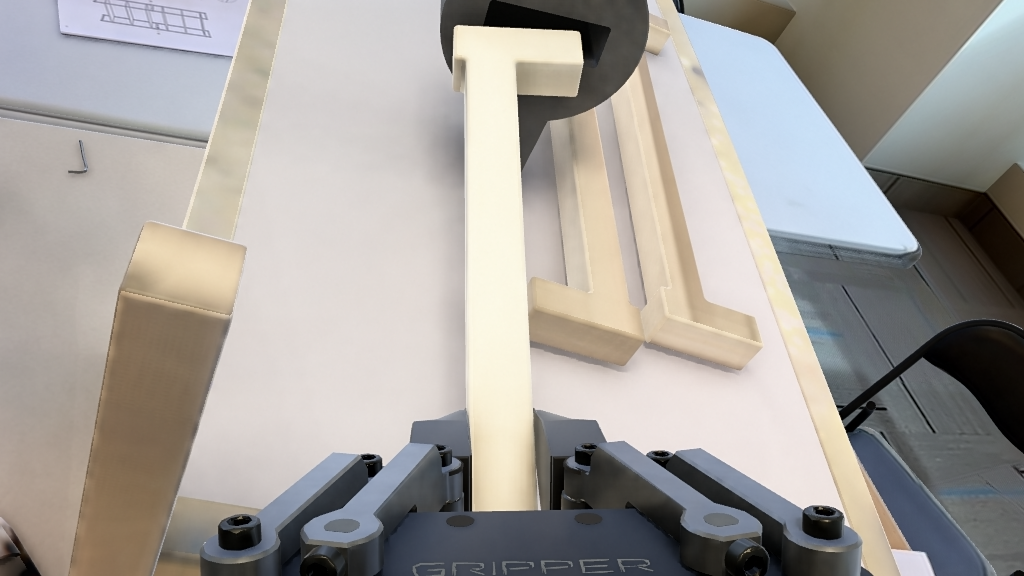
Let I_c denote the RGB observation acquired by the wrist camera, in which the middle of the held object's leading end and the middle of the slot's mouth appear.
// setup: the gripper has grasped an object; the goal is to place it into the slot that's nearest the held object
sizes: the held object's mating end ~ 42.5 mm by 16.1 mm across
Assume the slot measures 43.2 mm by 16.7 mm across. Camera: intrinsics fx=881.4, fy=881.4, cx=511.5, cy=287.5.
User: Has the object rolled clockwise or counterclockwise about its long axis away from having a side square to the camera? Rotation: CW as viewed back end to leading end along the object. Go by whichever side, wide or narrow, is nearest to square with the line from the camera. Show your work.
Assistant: Across its leading end, its midline runs from (453, 42) to (577, 47)
Square to the camera, that would run from (453, 48) to (578, 42)
So it's rolled about 7° clockwise
Answer: clockwise
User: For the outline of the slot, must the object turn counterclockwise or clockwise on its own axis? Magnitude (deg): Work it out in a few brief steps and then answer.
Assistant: Across its leading end, its midline runs from (453, 42) to (577, 47)
Matched to the slot, that would run from (454, 32) to (574, 57)
So it's rolled about 11° counterclockwise
Answer: clockwise, 11 degrees
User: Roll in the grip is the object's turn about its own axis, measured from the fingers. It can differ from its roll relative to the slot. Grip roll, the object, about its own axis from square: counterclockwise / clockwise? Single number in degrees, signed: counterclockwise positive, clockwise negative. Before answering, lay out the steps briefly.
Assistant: Across its leading end, its midline runs from (453, 42) to (577, 47)
Square in the fingers, that would run from (453, 44) to (577, 46)
So it's rolled about 2° clockwise
Answer: -2
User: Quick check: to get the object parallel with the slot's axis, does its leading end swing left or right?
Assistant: left
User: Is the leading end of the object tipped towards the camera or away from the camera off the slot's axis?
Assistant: towards
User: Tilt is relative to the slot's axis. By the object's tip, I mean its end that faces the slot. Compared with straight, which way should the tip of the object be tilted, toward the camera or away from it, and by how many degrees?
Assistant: Away from the camera, 11°
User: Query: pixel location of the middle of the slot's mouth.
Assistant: (545, 35)
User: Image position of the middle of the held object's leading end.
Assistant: (515, 45)
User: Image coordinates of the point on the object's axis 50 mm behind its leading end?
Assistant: (520, 156)
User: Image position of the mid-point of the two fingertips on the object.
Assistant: (497, 415)
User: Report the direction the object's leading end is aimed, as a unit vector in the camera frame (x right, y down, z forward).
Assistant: [-0.03, -0.84, 0.54]
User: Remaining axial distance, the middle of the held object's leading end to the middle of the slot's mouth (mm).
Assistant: 4.9 mm
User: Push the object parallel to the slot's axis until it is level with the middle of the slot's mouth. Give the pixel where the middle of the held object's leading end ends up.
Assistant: (515, 37)
